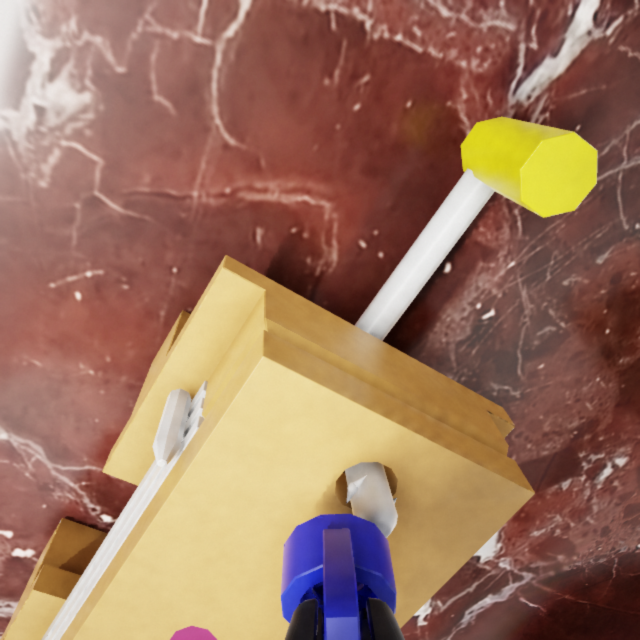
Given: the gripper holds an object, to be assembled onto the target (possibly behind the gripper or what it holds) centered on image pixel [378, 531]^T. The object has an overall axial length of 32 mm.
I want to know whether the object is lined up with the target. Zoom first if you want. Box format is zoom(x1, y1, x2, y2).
zoom(200, 440, 400, 640)
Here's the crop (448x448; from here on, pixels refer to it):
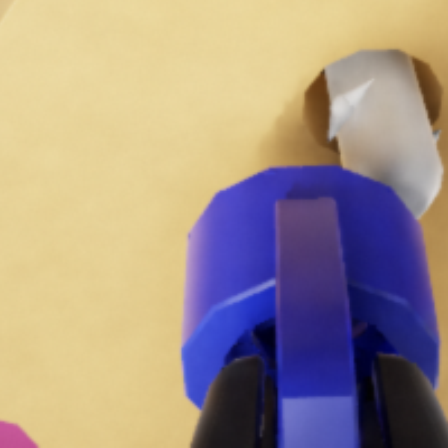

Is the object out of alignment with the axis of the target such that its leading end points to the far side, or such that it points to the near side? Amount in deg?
far side, 1.0°

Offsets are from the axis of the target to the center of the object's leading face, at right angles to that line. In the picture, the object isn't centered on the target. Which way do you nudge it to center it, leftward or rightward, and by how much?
Rightward, 9.4 mm

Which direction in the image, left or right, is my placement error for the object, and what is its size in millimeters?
Left, 9.4 mm

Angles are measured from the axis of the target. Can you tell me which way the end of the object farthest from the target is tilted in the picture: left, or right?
Left
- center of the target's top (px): [400, 205]
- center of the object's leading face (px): [305, 247]
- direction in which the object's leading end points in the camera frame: [-0.01, -0.43, 0.90]
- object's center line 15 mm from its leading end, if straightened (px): [326, 402]
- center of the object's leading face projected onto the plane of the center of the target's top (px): [302, 229]
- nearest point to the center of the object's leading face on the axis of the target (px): [405, 224]
